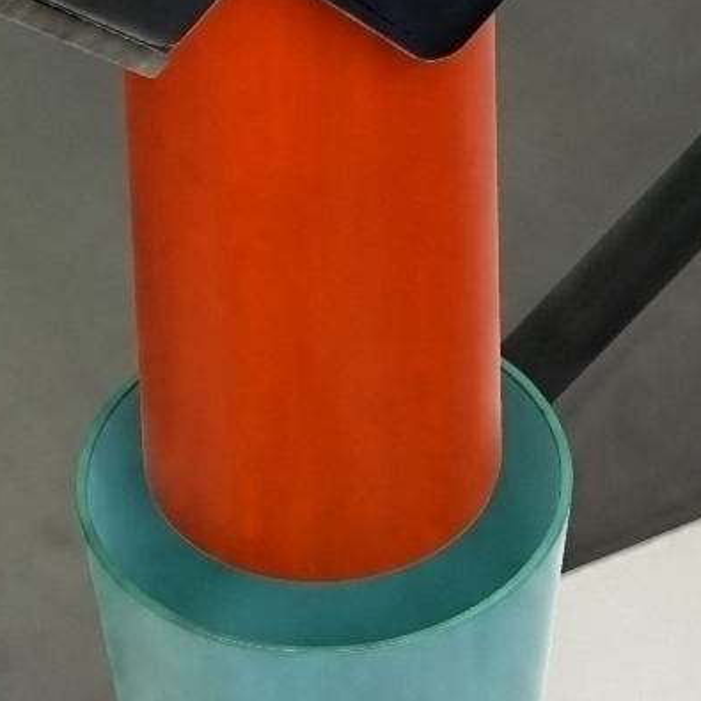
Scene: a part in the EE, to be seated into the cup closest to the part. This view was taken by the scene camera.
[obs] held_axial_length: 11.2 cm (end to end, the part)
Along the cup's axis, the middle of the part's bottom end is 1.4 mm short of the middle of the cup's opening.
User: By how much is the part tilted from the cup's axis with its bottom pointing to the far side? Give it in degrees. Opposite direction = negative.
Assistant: -1
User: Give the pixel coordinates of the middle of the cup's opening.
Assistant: (323, 475)
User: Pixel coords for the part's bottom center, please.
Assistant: (322, 463)
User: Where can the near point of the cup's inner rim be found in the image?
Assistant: (329, 646)
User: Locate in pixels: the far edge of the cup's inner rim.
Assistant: (317, 313)
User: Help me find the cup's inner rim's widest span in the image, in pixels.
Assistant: 473
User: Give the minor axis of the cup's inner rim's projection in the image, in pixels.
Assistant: 329
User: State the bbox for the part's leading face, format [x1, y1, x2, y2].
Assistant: [144, 343, 500, 589]
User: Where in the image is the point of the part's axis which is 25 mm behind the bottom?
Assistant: (316, 273)
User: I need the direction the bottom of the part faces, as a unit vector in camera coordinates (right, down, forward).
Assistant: [0.05, 0.73, 0.68]
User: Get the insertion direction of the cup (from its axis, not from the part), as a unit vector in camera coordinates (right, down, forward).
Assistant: [0.06, 0.72, 0.69]
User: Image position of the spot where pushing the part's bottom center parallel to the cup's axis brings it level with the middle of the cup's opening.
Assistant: (322, 473)
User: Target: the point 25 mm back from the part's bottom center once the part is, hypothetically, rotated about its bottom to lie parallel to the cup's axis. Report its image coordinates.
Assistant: (315, 275)
